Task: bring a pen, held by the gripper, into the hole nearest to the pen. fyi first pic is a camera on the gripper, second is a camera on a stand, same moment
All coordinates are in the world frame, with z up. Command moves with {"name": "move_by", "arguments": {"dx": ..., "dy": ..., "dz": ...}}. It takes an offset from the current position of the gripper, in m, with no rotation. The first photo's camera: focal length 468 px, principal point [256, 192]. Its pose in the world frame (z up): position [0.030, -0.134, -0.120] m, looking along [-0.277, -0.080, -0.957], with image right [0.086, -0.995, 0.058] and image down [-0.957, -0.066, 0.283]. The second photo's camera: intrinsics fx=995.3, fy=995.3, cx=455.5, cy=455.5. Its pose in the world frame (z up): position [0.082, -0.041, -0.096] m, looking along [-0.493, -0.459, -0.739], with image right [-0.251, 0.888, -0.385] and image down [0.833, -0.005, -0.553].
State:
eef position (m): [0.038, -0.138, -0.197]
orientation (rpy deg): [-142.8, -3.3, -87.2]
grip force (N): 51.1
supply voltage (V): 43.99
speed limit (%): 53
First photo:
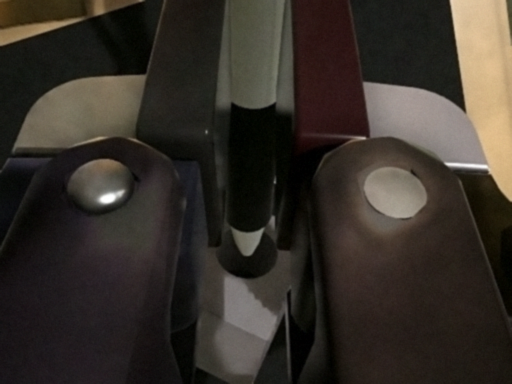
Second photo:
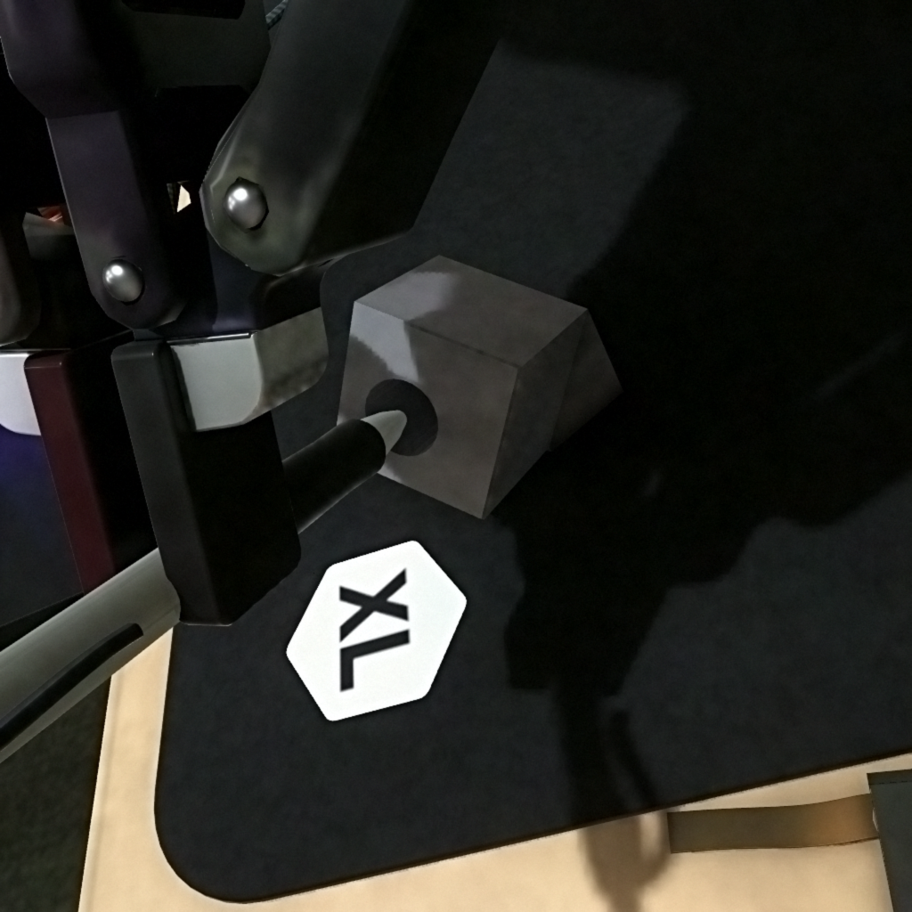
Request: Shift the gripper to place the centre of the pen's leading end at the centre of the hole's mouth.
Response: {"name": "move_by", "arguments": {"dx": -0.001, "dy": 0.000, "dz": -0.001}}
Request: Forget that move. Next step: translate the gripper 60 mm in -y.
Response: {"name": "move_by", "arguments": {"dx": 0.000, "dy": -0.060, "dz": 0.000}}
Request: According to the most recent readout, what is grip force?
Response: 51.1 N
